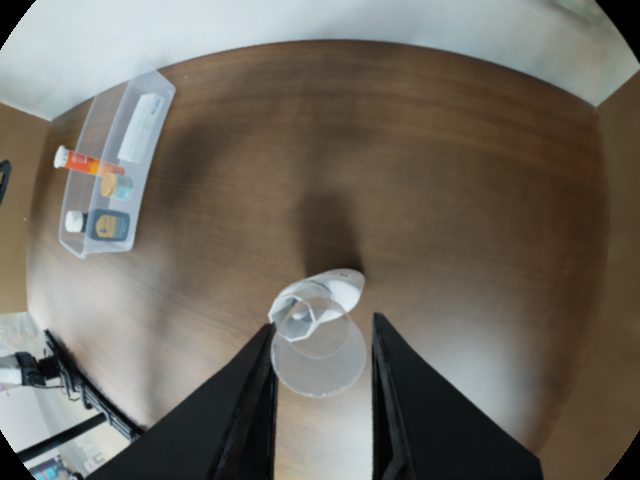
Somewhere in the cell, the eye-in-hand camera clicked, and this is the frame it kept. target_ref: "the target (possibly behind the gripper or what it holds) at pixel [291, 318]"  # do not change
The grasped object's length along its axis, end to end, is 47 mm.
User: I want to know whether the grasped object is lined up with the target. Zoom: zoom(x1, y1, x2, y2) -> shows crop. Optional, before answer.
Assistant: zoom(210, 230, 430, 450)
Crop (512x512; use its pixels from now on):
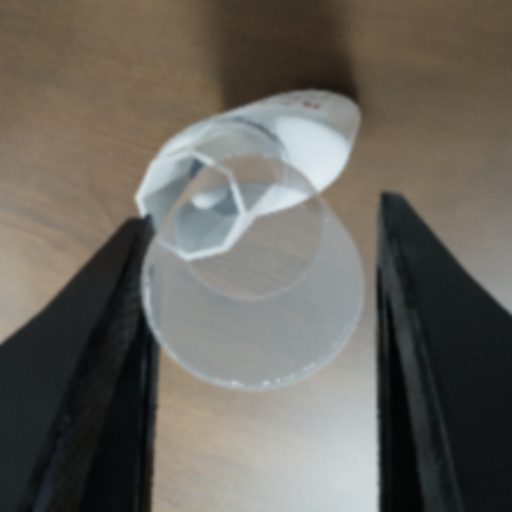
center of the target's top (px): (189, 206)
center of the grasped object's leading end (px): (250, 228)
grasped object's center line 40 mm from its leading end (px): (252, 281)
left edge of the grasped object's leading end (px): (174, 226)
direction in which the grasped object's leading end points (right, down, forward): [-0.01, 0.15, 0.99]
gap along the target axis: 6 mm
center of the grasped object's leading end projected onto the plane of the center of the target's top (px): (257, 221)
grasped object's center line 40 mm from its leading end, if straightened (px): (186, 305)

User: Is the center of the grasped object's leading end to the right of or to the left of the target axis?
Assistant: right

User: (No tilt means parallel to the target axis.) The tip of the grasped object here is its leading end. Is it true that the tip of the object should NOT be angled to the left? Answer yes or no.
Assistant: yes

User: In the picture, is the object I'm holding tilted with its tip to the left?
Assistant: Yes

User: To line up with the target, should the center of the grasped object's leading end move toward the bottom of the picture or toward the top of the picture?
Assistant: up

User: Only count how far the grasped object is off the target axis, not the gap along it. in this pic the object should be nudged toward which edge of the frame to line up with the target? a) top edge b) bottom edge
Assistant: a

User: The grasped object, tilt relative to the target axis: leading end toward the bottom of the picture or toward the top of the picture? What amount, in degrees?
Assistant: down, 6 deg

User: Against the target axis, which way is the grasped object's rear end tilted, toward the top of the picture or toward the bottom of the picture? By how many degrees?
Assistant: up, 6 deg
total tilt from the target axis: 15 deg
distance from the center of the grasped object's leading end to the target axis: 16 mm
